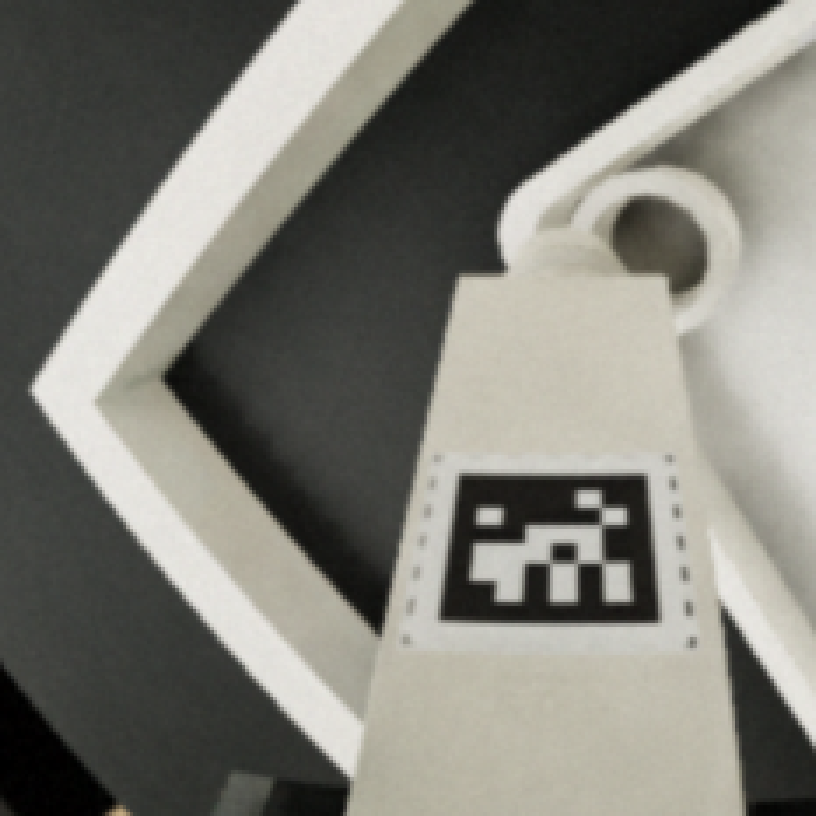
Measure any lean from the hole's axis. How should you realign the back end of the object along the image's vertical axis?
Tilt it up
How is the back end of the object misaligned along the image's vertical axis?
Tilted down
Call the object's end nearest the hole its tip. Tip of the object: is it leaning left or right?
Left.
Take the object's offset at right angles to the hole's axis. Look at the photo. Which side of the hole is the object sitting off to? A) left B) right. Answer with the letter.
A
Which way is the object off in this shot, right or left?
It's off to the left.
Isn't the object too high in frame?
No
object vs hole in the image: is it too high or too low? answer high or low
low
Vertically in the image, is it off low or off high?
Low
